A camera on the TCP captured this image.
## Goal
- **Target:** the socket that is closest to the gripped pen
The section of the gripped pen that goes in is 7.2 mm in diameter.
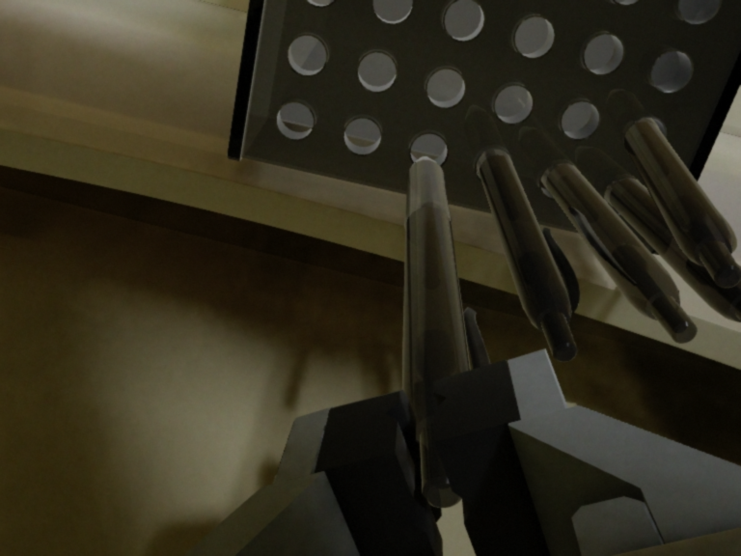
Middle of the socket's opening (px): [428, 152]
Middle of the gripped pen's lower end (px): [424, 161]
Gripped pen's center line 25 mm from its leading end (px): [426, 187]
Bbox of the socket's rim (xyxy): [410, 134, 447, 169]
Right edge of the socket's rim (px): [447, 148]
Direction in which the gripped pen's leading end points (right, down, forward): [0.05, -0.43, 0.90]
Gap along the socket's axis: 2.0 mm
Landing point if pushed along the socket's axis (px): [424, 159]
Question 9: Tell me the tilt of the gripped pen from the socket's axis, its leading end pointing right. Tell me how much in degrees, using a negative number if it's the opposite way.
1
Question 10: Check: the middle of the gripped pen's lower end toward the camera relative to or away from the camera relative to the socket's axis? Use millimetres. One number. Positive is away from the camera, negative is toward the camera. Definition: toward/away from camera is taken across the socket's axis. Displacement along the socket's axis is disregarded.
2.1
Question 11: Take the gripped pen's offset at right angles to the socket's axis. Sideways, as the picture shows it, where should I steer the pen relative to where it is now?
Further right
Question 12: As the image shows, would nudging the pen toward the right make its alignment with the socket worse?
No
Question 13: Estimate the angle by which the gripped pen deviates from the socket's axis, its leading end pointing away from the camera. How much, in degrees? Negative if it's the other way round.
1
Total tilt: 2°
